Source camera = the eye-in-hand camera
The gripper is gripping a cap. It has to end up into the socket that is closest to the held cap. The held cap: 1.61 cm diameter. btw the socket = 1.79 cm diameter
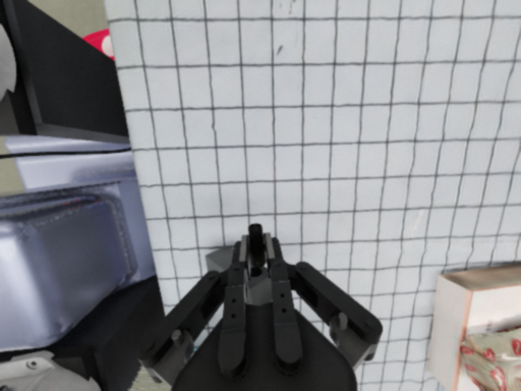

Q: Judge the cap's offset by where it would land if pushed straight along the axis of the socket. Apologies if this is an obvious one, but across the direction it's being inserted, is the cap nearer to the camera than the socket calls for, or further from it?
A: nearer

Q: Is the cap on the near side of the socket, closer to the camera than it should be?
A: Yes

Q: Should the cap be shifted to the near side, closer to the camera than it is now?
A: No

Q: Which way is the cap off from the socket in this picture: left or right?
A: right

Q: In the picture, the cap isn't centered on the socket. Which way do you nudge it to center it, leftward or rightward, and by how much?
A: Leftward, 6 mm

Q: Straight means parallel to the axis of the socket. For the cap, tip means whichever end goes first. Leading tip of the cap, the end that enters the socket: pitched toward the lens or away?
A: Away

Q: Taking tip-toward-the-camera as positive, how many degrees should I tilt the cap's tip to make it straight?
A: 10.2 degrees

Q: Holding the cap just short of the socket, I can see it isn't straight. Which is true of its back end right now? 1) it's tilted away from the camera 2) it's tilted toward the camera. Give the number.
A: 2
